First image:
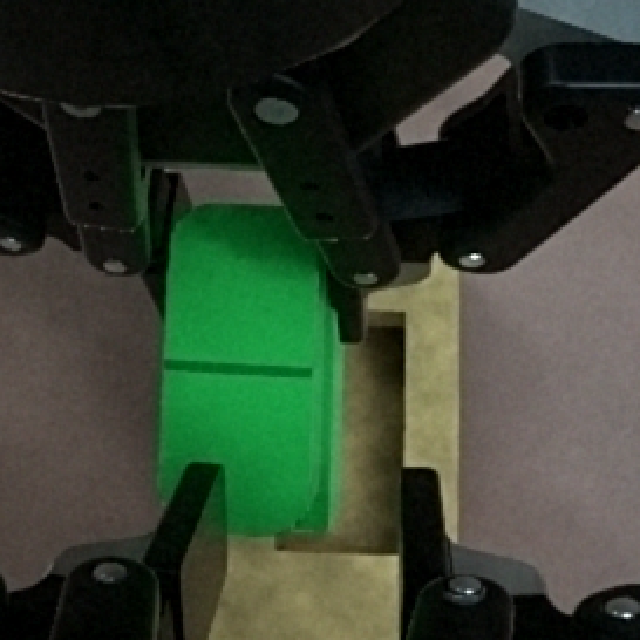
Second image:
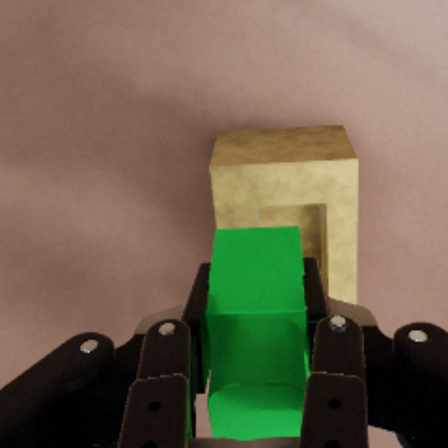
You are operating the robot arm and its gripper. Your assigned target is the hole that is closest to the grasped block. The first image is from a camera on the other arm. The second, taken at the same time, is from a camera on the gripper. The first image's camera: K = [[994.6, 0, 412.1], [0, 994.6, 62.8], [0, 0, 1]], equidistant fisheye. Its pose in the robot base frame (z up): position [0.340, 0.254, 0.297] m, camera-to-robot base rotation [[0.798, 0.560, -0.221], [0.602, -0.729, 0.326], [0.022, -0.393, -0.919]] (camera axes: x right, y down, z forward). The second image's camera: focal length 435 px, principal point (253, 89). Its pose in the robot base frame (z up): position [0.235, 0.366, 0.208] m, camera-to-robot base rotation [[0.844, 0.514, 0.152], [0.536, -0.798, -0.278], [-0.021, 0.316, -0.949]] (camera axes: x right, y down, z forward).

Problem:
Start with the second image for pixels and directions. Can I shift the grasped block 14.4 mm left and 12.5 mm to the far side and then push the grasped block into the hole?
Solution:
Not yet. That move goes the wrong way. Swing the grasped block's tail end 5.4 degrees to the near side, pivoting on its leading end. Shift the grasped block 14.4 mm right and 12.5 mm to the far side. Then guide it straight in.
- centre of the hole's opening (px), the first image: (341, 431)
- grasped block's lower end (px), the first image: (274, 370)
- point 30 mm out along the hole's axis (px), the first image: (334, 426)
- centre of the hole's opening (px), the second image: (293, 263)
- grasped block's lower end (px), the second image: (261, 288)
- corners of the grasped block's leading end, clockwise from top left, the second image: (215, 228), (299, 225), (302, 340), (229, 342)
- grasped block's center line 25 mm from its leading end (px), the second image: (261, 347)
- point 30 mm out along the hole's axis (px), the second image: (298, 314)
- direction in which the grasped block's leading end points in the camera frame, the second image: [0.02, -0.40, 0.91]
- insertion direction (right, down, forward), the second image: [0.02, -0.32, 0.95]
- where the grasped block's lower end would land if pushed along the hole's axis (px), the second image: (262, 242)
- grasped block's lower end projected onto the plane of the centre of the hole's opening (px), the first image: (287, 380)
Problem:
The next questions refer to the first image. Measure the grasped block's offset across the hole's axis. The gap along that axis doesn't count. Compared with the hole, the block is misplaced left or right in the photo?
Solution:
Left
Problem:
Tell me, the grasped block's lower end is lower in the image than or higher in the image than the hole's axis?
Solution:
higher
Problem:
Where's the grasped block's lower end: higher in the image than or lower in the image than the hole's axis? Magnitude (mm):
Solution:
higher, 12.8 mm
